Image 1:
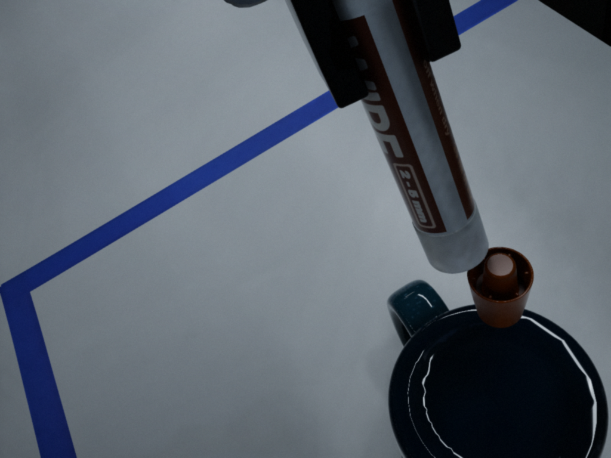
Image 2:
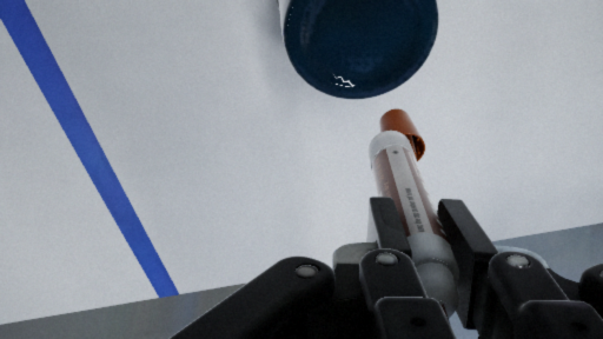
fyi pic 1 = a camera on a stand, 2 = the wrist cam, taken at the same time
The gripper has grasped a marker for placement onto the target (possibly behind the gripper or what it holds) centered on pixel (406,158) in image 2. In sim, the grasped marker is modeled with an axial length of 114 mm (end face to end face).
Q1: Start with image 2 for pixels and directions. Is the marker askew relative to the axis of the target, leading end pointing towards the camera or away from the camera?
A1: Away
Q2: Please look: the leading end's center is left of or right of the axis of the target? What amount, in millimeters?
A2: Left, 6 mm
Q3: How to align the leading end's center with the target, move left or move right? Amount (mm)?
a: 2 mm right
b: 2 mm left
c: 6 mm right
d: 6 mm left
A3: c
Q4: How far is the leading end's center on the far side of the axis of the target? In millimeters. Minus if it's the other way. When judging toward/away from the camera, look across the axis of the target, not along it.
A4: -10
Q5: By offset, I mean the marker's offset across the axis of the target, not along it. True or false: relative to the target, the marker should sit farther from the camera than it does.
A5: True
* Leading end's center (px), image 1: (457, 250)
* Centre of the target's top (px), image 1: (500, 264)
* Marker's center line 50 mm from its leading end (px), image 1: (406, 114)
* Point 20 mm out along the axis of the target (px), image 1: (500, 227)
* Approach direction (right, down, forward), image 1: [0.25, 0.53, 0.81]
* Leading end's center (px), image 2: (389, 150)
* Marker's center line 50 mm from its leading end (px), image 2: (406, 206)
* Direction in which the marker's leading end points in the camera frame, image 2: [0.03, -0.41, 0.91]
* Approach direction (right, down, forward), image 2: [-0.05, -0.63, 0.78]
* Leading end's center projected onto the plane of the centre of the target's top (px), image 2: (387, 144)
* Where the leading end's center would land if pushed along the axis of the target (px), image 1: (458, 256)
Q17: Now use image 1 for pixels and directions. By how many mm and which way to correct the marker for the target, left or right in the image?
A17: 12 mm right
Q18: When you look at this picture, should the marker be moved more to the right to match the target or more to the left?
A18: right
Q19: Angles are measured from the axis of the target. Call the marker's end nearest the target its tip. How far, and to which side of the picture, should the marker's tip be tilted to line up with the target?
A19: 10.3° to the left
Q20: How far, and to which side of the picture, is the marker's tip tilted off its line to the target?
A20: 10.3° to the right
